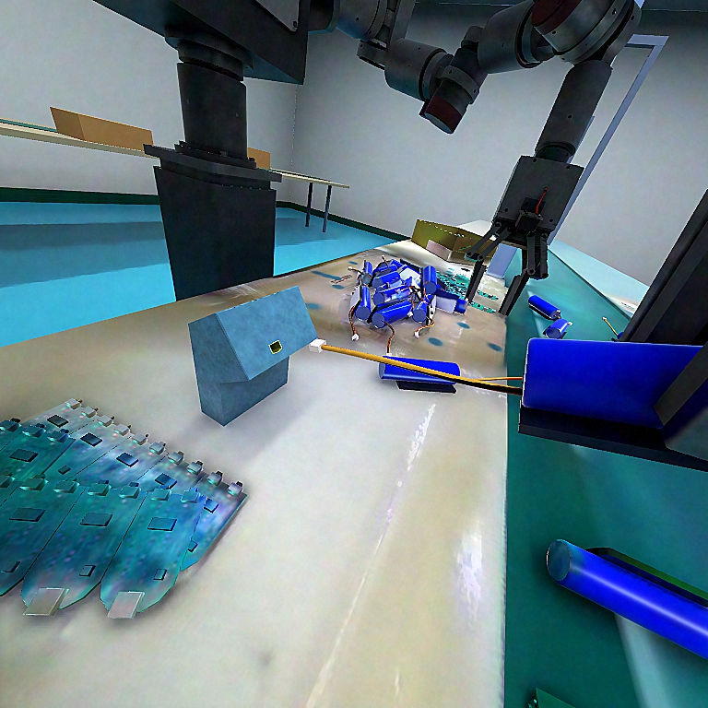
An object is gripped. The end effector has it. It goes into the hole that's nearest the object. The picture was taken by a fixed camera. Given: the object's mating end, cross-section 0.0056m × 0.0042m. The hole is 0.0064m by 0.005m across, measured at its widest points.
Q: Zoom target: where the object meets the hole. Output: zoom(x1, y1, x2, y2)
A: zoom(210, 260, 380, 430)
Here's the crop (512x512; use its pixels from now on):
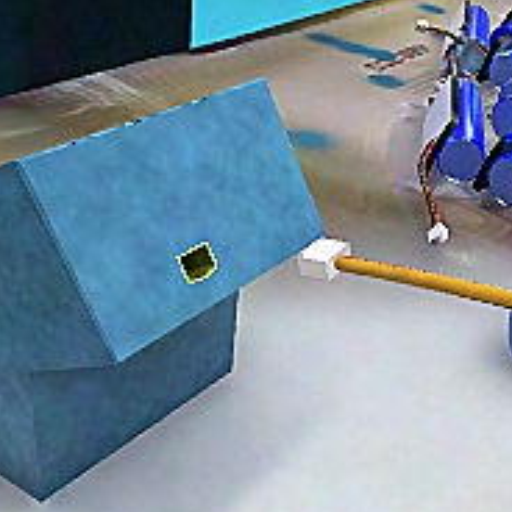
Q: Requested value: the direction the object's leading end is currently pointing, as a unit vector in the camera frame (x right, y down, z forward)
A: [-0.85, -0.09, 0.52]
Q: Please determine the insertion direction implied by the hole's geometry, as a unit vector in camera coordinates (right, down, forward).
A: [-0.80, 0.11, 0.59]
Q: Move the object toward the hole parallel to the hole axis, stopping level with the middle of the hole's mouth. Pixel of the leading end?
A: (163, 283)
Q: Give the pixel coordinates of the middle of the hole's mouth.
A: (198, 263)
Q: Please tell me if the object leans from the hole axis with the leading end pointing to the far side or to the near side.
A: Near side
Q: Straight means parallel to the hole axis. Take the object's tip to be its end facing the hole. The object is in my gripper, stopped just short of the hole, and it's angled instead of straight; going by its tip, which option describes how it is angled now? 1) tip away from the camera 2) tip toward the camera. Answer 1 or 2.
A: 2
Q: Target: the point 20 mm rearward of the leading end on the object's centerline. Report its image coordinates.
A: (429, 269)
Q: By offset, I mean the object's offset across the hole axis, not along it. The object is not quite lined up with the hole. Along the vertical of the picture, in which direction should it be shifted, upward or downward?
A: Upward
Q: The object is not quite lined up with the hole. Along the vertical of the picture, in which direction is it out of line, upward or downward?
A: Downward
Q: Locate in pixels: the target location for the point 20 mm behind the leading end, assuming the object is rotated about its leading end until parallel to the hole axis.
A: (422, 238)
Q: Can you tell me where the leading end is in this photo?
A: (310, 257)
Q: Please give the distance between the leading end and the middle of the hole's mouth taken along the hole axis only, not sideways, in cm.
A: 3.44
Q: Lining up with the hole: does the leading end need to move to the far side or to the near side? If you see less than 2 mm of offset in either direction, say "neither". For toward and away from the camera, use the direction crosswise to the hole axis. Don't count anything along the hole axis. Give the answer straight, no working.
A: Far side
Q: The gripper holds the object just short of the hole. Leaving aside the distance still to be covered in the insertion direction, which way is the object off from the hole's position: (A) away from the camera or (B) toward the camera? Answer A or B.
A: B
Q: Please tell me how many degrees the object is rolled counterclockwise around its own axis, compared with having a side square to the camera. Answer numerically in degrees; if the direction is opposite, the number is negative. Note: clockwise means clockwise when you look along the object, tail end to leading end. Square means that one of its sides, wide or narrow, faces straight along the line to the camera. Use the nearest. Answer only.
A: 31.2
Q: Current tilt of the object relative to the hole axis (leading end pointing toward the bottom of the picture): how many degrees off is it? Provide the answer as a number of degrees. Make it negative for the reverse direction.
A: -12.1
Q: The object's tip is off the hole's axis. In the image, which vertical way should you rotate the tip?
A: Down
